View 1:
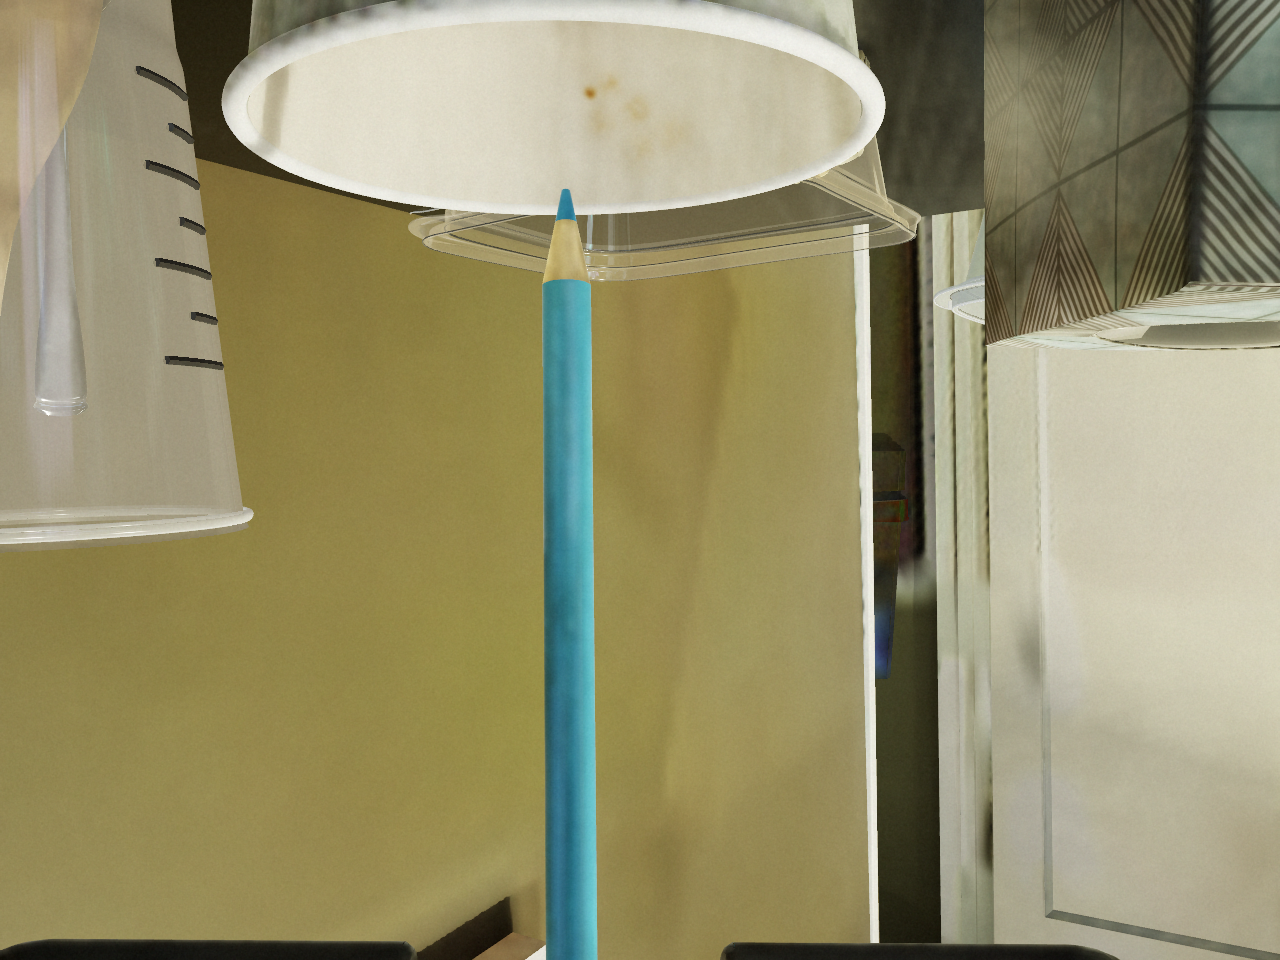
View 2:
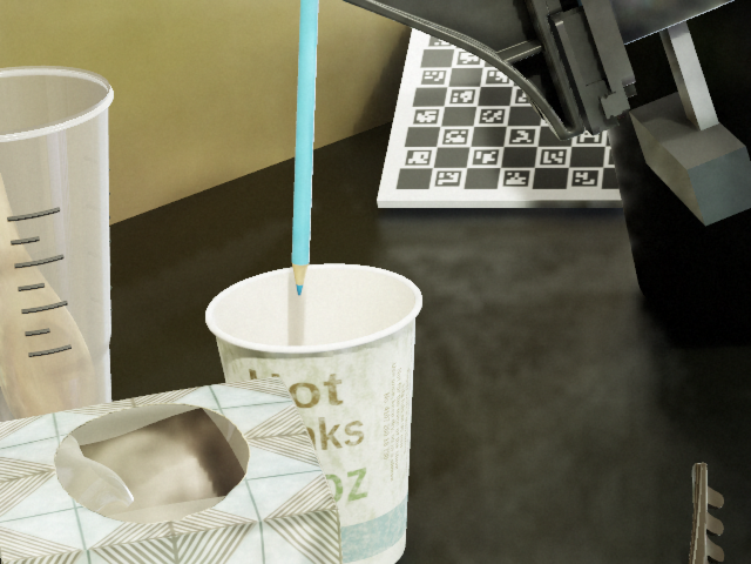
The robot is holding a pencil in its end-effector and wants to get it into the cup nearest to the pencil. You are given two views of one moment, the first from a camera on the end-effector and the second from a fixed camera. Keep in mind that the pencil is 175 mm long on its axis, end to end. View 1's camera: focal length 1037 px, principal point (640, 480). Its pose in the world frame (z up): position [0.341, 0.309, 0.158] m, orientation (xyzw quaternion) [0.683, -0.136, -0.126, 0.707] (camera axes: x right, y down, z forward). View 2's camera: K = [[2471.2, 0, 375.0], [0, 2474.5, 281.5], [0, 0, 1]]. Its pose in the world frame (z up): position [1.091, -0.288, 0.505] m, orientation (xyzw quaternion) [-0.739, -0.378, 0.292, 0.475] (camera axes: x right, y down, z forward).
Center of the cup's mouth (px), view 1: (560, 144)
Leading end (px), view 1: (565, 188)
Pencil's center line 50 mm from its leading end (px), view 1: (568, 529)
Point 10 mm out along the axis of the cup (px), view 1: (562, 216)
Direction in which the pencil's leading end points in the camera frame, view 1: [-0.01, -1.00, 0.09]
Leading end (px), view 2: (299, 295)
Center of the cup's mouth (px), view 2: (313, 304)
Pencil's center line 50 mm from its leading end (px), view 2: (303, 179)
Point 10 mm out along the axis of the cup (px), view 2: (311, 281)
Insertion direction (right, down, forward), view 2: [0.07, 0.92, 0.38]
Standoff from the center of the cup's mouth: 5 mm
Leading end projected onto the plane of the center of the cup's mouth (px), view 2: (300, 306)
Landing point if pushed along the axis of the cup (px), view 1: (565, 156)

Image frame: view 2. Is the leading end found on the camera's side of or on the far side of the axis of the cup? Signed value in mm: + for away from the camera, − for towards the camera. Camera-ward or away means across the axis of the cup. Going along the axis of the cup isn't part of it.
-1

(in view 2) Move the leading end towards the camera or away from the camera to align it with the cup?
Away

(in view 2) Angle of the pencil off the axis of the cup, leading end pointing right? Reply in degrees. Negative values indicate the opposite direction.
-7

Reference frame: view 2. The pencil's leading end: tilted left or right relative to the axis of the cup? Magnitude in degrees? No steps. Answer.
Left, 7 degrees

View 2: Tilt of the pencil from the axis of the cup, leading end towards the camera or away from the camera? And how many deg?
Towards, 1 degree

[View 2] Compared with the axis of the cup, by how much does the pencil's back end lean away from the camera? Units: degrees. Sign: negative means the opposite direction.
1

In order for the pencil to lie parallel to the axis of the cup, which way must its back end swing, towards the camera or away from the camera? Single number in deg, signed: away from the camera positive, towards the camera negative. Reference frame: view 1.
7

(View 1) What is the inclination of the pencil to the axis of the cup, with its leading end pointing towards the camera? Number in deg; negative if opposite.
-7
